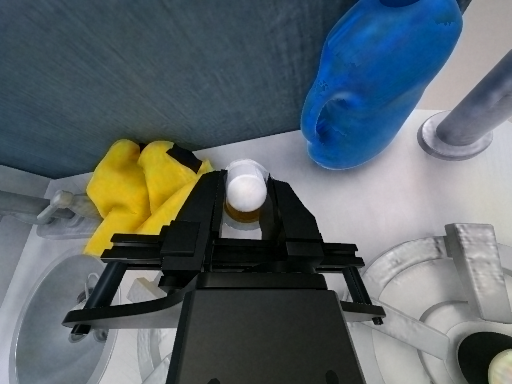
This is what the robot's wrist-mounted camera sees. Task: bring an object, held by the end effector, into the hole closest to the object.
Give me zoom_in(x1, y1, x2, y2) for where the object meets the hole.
zoom_in(180, 100, 310, 230)
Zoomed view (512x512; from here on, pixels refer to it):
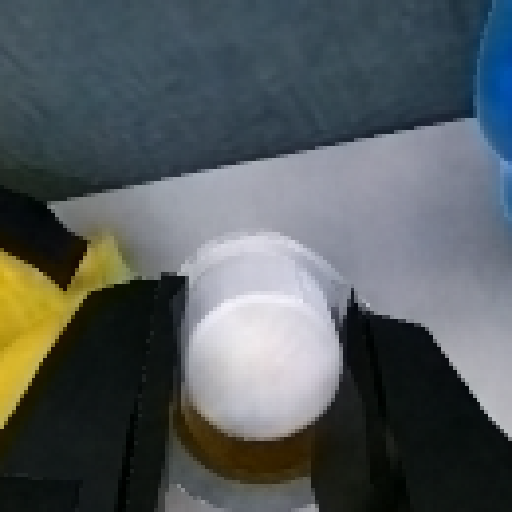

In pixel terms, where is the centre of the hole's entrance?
(266, 394)

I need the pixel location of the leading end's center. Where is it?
(252, 312)

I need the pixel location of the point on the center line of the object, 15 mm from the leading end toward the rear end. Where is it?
(259, 347)

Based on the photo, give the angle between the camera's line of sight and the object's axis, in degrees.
18

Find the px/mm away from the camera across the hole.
5.8

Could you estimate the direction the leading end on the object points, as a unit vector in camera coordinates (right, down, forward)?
[-0.12, -0.38, 0.92]

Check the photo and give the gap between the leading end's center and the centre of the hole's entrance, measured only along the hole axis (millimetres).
2

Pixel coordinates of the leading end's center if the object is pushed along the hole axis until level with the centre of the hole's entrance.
(252, 309)

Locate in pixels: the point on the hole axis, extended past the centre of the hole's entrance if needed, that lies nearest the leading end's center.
(267, 398)

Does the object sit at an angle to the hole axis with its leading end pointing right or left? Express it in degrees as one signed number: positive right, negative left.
0

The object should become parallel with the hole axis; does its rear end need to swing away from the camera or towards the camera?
towards

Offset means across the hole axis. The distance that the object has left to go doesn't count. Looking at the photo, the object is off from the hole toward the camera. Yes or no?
Yes

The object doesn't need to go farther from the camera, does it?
Yes, it does.
